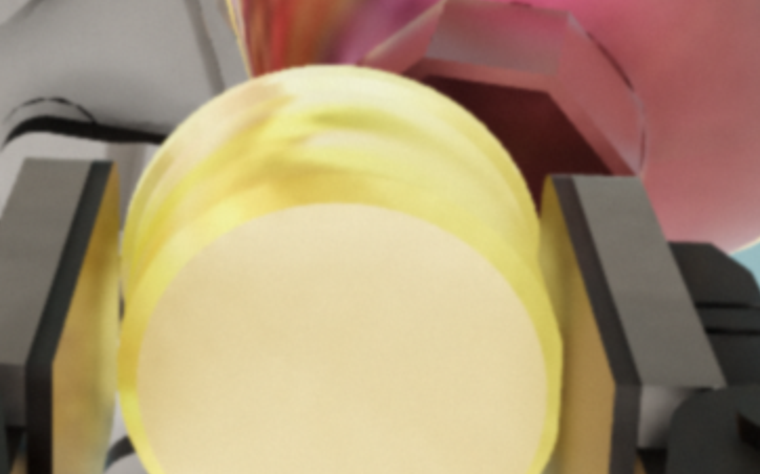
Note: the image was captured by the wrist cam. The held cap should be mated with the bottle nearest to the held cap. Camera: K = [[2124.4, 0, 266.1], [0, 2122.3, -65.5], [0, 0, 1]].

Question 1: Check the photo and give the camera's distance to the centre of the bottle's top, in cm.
17.5 cm

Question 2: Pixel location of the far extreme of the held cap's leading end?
[275, 440]

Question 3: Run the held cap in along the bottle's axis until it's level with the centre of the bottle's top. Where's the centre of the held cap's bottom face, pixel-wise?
[343, 228]

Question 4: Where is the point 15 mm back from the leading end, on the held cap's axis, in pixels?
[333, 340]

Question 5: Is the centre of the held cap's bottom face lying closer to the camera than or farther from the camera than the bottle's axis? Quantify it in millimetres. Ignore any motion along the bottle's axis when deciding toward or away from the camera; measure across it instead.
4.6 mm farther

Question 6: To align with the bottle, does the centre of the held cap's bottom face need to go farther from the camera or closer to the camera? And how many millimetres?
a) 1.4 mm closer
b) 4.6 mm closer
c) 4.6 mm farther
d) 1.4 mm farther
b

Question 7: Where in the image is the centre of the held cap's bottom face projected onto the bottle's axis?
[462, 245]

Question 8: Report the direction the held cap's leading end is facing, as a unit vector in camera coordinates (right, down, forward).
[0.02, -0.25, 0.97]

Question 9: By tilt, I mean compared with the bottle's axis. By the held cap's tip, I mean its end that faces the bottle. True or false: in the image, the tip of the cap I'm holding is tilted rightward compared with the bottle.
False

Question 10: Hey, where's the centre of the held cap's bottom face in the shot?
[331, 258]

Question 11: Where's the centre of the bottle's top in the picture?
[470, 215]
